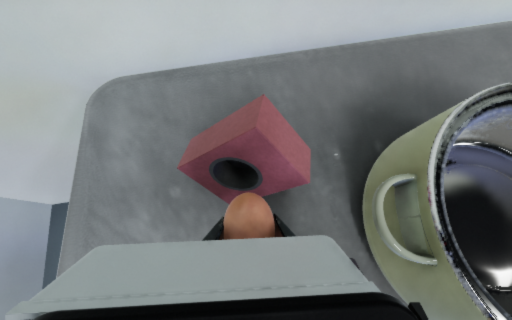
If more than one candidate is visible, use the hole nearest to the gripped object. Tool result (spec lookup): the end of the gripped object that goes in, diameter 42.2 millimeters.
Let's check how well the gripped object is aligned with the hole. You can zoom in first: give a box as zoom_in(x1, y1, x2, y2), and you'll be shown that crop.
zoom_in(180, 130, 330, 280)
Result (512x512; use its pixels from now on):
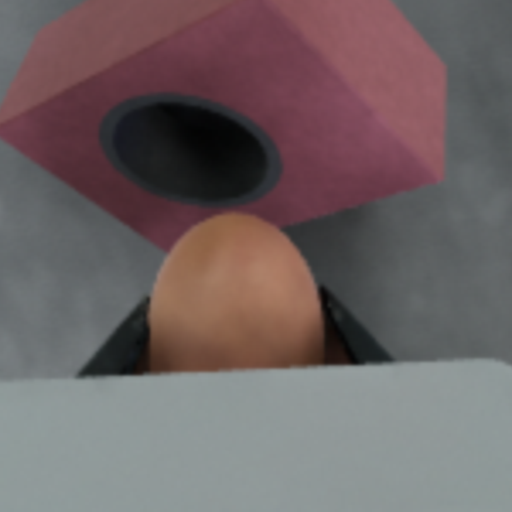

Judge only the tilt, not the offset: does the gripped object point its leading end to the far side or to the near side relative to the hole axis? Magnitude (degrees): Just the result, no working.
Near side, 11°

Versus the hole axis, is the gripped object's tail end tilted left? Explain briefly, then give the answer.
Leading end at [232, 216]
30 mm back along its center line: [236, 336]
If it were straight, that would be at [208, 325]
The difference has a component of 30.8 px right
At about 4.22 px/mm, that's 30.8 / 4.22 = 7.3 mm
Its tail end leans asin(7.3 / 30) = 14° that way, so its leading end points left
=> No

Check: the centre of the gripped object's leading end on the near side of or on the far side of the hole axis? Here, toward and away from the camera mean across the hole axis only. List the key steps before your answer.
Leading end at [232, 216], hole at [190, 155]
Gap along the axis ≈ 17.6 mm
Pushed straight in, it lands at [244, 162]
Its miss has a component of 6.2 px to the near side
Scale that way ≈ 2.1 px/mm
Offset = 6.2 / 2.1 = 3.0 mm
=> Near side

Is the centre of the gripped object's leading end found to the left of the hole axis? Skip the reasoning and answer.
No
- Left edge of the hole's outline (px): [112, 136]
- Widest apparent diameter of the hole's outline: 160 px
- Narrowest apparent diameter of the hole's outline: 91 px
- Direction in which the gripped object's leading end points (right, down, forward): [-0.05, -0.89, 0.46]
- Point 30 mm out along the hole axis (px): [163, 250]
